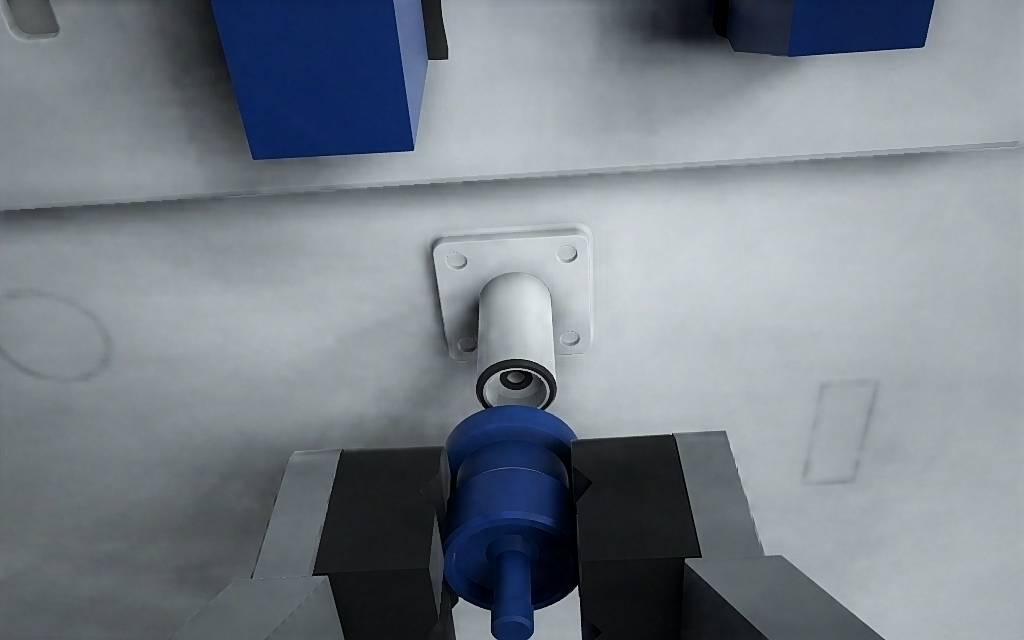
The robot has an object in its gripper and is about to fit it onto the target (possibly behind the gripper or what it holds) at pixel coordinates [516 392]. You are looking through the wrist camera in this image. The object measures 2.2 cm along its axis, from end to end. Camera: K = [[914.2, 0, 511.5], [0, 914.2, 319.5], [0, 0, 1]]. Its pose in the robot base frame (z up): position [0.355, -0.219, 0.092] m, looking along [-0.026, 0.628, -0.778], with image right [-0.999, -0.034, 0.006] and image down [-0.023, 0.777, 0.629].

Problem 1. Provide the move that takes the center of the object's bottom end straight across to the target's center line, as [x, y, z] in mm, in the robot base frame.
[-0.2, -6.1, 0.0]

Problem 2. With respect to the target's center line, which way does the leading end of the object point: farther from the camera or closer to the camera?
farther

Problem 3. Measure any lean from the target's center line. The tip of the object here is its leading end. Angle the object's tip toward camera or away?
toward

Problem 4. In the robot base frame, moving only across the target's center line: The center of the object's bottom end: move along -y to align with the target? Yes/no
yes

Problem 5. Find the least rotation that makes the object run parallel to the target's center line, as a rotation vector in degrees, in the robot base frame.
[-6, -1, 0]

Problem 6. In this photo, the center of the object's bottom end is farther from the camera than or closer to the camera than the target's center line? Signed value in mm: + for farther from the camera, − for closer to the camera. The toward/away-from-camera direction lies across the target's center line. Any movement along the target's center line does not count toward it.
6

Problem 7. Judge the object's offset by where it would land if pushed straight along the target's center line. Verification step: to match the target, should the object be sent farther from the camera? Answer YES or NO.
NO

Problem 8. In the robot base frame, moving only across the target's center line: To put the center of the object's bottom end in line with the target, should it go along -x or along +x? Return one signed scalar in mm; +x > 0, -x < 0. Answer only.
0
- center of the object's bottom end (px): [512, 456]
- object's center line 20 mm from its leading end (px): [512, 612]
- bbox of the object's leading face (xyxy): [443, 401, 582, 507]
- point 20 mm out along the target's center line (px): [518, 552]
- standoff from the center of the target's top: 3 mm
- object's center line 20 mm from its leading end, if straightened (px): [514, 626]
